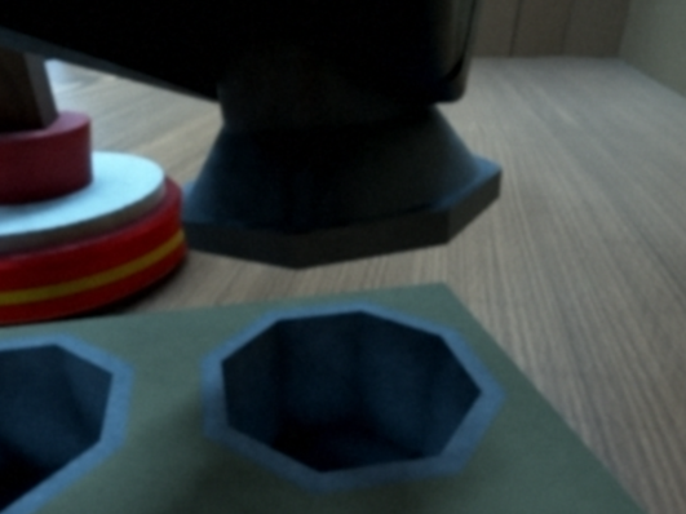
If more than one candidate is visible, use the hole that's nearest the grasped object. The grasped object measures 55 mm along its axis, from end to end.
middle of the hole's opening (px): (344, 375)
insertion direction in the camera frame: [0.03, 0.82, 0.57]
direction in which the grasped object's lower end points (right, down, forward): [0.12, 0.84, 0.53]

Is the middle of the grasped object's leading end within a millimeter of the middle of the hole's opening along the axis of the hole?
no
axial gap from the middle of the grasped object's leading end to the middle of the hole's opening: 0.0268 m

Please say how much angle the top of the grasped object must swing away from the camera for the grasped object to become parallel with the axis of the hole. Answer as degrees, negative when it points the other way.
-2.3

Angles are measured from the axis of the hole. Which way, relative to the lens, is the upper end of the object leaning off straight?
Away from the lens

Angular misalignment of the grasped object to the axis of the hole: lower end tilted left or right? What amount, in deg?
right, 5.1°

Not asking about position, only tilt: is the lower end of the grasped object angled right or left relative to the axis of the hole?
right

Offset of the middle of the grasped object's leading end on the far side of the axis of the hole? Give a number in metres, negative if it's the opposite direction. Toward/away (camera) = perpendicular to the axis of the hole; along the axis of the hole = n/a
0.0003

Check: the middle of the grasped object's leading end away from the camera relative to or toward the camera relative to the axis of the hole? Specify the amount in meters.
away, 0.0003 m
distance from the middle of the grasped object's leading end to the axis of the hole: 0.0023 m
